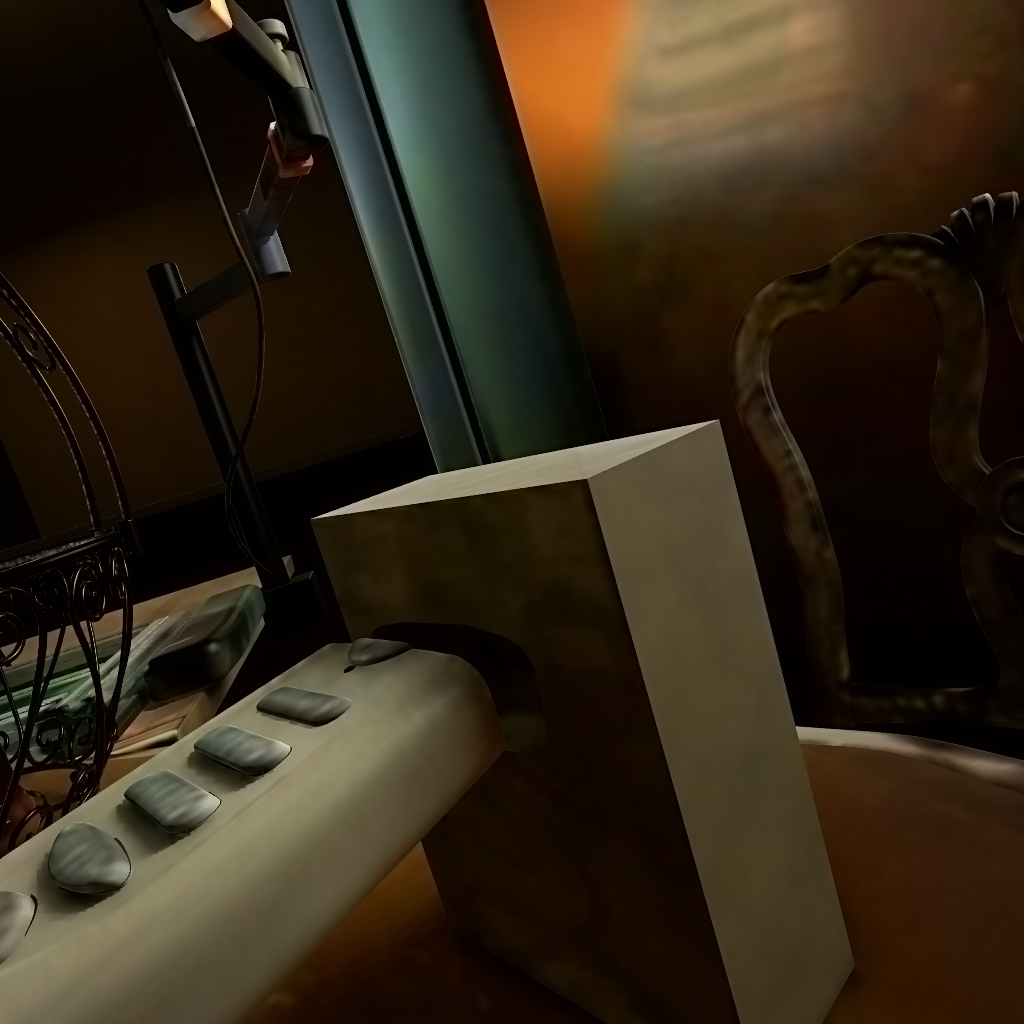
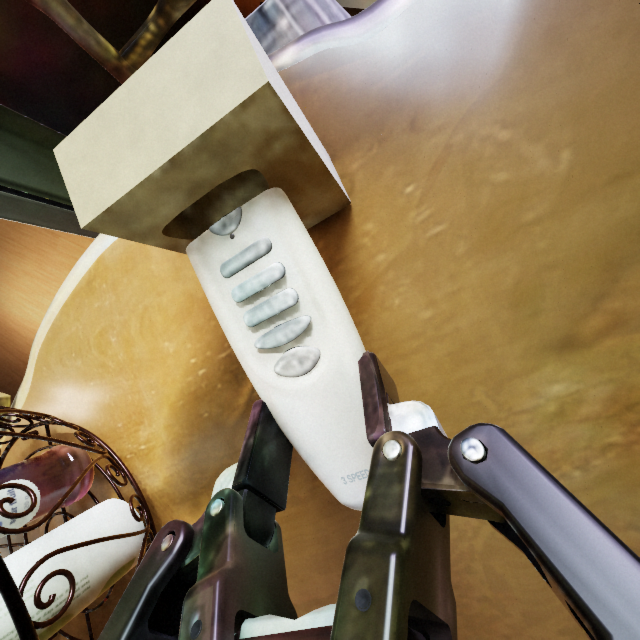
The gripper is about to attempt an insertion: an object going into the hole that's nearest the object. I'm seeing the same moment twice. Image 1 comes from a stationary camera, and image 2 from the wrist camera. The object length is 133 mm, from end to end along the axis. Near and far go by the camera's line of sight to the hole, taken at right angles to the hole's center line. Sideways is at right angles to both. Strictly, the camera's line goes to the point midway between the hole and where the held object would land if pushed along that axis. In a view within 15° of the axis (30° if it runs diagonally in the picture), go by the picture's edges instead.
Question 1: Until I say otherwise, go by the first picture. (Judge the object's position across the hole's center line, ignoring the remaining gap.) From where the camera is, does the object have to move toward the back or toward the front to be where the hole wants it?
back

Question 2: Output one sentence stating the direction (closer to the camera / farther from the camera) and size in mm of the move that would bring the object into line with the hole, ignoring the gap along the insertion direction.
Move it 10.6 mm farther from the camera.

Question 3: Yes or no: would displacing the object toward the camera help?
No

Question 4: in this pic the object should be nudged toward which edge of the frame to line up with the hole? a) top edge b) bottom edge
b

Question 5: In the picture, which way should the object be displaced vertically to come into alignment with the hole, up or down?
Down

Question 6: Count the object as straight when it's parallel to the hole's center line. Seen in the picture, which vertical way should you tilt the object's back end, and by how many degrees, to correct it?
Up, 8.2°

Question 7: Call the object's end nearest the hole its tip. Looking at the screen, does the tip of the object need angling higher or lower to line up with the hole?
Lower

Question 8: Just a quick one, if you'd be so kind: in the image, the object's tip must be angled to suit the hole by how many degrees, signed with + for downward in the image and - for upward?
+8.2°
